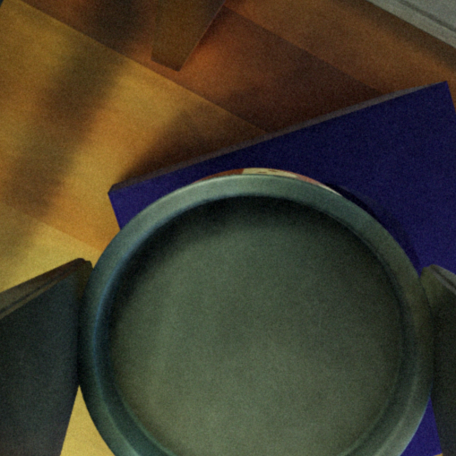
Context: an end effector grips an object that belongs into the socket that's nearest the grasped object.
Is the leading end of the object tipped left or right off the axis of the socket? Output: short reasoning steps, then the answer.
Leading end at [256, 306]
30 mm back along its center line: [252, 349]
If it were straight, that would be at [282, 340]
The difference has a component of 28.7 px left
At about 5.36 px/mm, that's 28.7 / 5.36 = 5.4 mm
Its rear end leans asin(5.4 / 30) = 10° that way, so its leading end points right
=> Right
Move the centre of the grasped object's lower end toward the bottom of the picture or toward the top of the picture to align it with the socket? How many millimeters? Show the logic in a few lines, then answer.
Leading end at [256, 306], socket at [312, 296]
Gap along the axis ≈ 37.3 mm
Pushed straight in, it lands at [235, 276]
Its miss has a component of 21.5 px toward the top of the picture
Scale that way ≈ 3.62 px/mm
Offset = 21.5 / 3.62 = 5.9 mm
=> Down, 5.9 mm
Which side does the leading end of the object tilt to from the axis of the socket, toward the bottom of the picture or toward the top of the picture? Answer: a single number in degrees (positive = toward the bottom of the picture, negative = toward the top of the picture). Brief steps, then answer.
Leading end at [256, 306]
30 mm back along its center line: [252, 349]
If it were straight, that would be at [282, 340]
The difference has a component of 9.2 px toward the bottom of the picture
At about 5.34 px/mm, that's 9.2 / 5.34 = 1.7 mm
Its rear end leans asin(1.7 / 30) = 3° that way, so its leading end points toward the top of the picture
=> -3
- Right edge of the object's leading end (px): [397, 309]
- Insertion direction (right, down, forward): [-0.11, -0.07, 0.99]
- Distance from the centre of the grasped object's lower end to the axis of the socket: 22.3 mm
